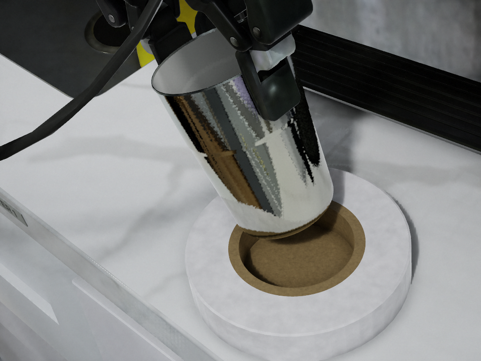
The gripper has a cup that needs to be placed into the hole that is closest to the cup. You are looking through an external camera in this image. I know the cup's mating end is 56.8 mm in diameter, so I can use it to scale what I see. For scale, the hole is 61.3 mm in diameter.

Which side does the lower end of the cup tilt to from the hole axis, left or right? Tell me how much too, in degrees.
Right, 15 deg
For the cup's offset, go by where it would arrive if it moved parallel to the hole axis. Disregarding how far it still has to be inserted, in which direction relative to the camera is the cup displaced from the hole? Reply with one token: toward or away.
away
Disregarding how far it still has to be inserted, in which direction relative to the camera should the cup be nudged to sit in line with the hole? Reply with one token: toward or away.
toward
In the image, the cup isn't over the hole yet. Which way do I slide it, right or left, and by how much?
Right, 1.6 mm
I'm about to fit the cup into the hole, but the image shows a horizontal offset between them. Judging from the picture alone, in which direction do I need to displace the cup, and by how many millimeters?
Right, 1.6 mm.
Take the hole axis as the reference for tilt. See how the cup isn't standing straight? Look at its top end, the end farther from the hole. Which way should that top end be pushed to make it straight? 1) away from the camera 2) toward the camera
2
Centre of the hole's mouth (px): (296,243)
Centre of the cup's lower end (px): (288,211)
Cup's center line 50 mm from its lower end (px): (252,136)
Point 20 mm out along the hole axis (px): (292,216)
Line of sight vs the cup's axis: 57 deg
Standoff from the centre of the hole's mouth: 8.9 mm
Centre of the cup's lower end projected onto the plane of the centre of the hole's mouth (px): (290,222)
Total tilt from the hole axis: 19 deg
